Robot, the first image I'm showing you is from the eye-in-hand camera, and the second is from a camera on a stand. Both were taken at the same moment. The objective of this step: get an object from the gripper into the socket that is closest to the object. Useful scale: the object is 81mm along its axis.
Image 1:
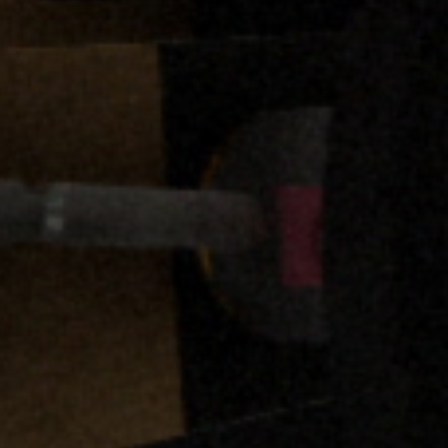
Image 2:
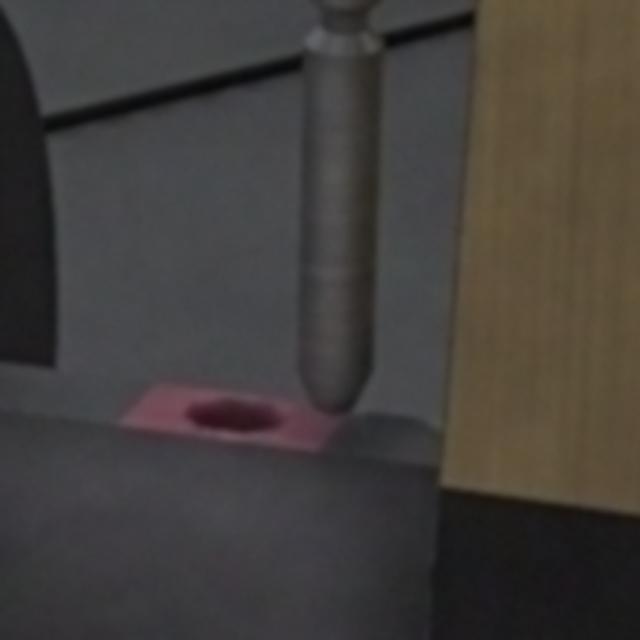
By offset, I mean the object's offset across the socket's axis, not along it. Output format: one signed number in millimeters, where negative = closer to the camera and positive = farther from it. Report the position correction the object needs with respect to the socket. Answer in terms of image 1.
-7.9

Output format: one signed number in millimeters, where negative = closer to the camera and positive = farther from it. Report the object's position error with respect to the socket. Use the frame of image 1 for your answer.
7.9

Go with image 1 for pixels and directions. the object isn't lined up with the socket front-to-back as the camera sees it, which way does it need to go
forward, toward the camera

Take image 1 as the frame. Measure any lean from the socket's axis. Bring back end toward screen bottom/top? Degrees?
Toward screen bottom, 7°

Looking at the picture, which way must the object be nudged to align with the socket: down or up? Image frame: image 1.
Down
